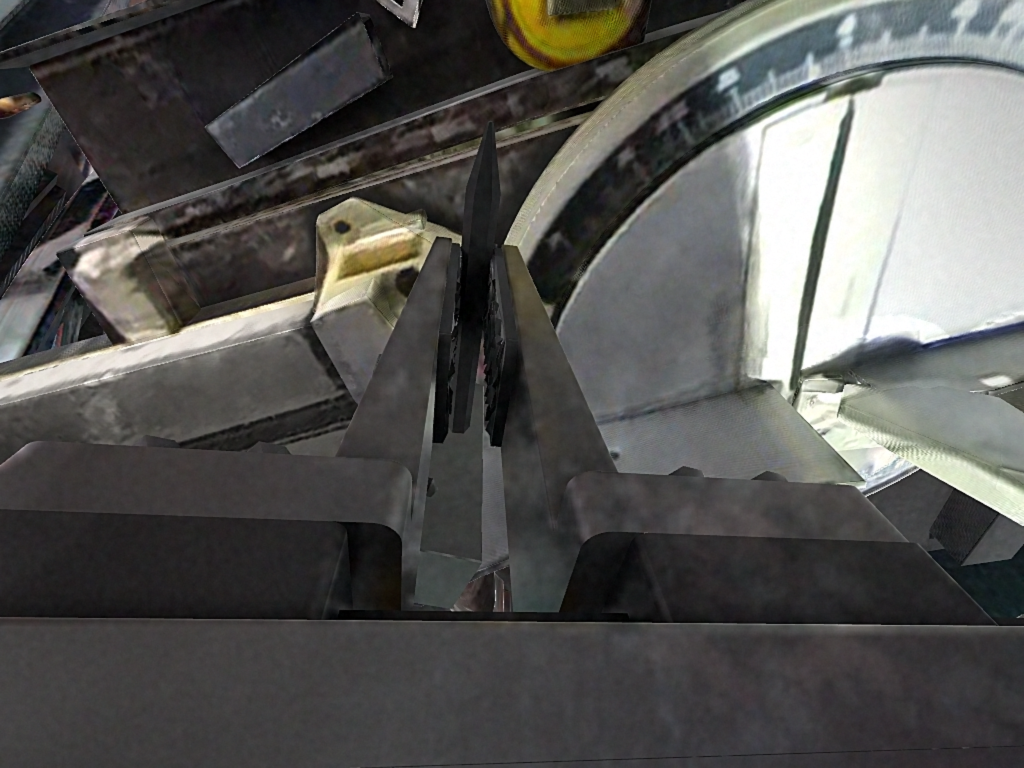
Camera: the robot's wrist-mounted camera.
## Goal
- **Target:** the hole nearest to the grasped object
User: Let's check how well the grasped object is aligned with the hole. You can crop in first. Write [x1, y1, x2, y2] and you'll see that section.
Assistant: [370, 340, 540, 510]
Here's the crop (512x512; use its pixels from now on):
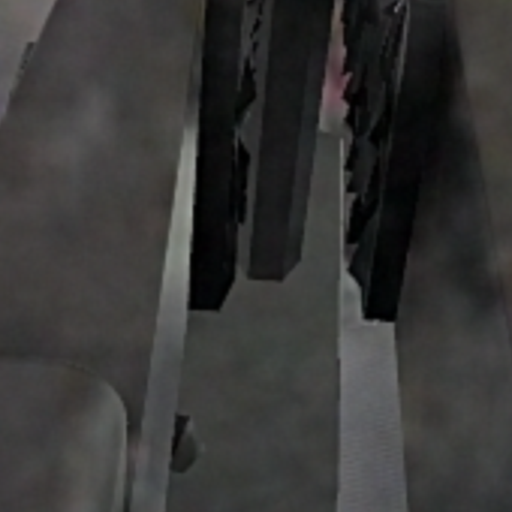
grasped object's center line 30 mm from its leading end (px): (286, 67)

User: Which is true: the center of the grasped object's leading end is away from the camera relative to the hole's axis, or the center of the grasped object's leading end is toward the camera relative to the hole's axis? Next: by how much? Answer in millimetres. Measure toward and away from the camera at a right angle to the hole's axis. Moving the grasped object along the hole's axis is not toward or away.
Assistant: away, 2.6 mm

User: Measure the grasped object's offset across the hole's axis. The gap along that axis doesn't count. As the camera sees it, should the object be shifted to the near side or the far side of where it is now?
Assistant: the near side
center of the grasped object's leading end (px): (266, 259)
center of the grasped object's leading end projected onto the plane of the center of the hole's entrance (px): (185, 431)
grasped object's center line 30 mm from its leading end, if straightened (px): (361, 57)
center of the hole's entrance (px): (167, 440)

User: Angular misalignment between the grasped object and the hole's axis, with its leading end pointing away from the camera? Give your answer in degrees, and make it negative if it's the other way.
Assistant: 11.3

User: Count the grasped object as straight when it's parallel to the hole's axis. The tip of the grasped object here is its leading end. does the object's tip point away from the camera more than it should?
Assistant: yes

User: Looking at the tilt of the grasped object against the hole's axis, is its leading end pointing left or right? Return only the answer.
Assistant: right
